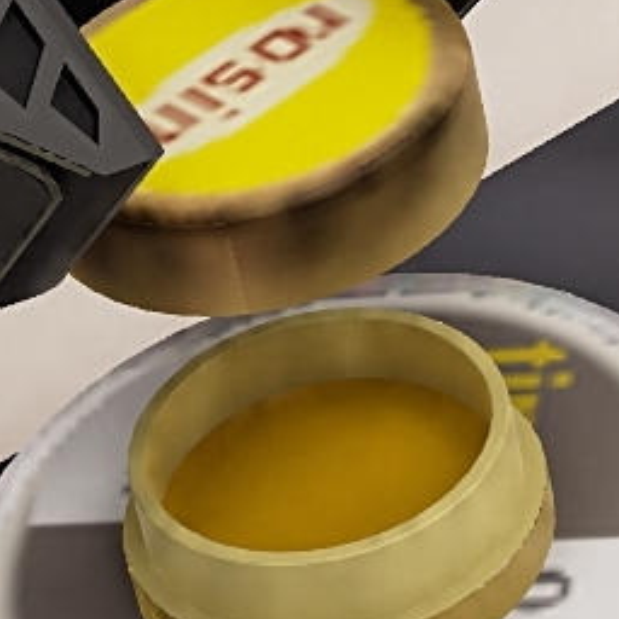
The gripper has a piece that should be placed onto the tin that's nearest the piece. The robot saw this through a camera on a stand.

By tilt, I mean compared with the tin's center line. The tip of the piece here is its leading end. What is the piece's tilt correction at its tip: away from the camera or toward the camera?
The tip needs 2° away from the camera.
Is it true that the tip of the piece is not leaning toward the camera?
No
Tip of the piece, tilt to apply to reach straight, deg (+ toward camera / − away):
-2°
